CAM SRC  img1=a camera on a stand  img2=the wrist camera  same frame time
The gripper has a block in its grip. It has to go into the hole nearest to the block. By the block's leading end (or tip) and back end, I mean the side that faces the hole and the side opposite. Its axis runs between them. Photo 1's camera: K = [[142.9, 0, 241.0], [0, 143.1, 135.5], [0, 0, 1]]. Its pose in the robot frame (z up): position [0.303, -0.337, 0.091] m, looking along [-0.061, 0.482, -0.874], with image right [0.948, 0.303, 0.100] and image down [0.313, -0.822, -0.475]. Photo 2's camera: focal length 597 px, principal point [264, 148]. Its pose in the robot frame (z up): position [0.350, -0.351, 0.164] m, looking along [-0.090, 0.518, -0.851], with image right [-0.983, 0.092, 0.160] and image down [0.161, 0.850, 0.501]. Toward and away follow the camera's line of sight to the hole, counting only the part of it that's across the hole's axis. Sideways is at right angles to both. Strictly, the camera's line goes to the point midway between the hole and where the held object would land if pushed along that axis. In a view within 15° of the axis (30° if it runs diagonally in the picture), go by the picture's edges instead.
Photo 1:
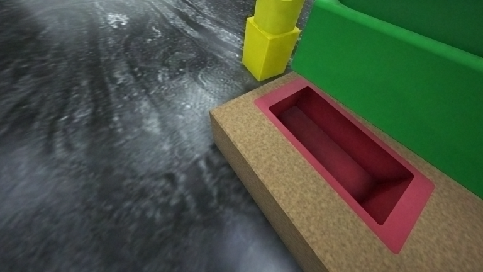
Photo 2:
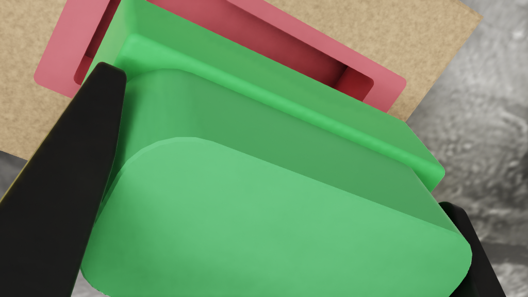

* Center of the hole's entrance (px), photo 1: [335, 139]
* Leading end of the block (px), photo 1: [398, 102]
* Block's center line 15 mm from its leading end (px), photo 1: [463, 53]
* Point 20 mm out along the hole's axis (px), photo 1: [373, 114]
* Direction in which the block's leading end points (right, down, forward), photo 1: [-0.05, 0.54, 0.84]
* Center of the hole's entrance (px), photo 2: [230, 81]
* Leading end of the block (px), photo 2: [243, 132]
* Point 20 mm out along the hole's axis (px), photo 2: [241, 119]
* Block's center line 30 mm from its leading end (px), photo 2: [281, 229]
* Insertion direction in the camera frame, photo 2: [-0.16, -0.50, 0.85]
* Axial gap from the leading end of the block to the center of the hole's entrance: 28 mm
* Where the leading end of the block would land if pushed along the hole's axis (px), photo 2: [228, 76]
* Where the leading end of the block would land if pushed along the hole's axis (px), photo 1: [336, 142]
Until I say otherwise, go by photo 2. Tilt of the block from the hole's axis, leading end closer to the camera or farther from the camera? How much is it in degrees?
Closer, 3 degrees
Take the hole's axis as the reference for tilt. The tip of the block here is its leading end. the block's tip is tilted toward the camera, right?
yes
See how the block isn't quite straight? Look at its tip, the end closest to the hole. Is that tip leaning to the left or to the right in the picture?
Left
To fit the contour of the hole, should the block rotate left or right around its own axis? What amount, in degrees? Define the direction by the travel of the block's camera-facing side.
Right, 1 degree
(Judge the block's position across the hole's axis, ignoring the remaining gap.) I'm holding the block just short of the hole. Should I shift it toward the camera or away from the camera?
I should shift it away from the camera.
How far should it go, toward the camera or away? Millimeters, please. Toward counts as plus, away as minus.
-1 mm
